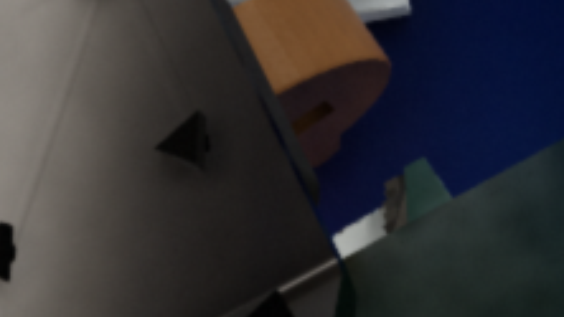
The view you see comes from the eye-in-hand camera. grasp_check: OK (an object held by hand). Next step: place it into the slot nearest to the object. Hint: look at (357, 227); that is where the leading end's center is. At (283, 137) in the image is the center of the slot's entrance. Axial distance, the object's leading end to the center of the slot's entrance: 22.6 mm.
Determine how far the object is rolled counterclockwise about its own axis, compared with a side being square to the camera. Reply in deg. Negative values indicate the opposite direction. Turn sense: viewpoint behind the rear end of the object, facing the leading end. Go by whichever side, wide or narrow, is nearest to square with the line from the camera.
9.5
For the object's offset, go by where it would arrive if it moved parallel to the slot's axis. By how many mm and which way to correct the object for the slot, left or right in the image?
2.4 mm left
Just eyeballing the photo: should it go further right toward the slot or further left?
It should go further left.
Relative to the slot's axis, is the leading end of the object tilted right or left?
right
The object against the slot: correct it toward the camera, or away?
away
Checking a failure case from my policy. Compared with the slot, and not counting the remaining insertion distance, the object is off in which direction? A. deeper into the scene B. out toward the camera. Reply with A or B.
B
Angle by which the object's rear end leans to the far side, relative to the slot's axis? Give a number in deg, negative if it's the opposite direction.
-7.1
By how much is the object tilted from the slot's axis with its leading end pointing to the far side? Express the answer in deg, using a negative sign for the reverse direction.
7.1
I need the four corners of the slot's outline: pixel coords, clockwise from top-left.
(228, 166), (325, 100), (335, 109), (243, 172)
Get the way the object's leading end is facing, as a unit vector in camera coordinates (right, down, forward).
[-0.45, -0.84, 0.31]
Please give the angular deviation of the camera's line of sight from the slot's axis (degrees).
74.3
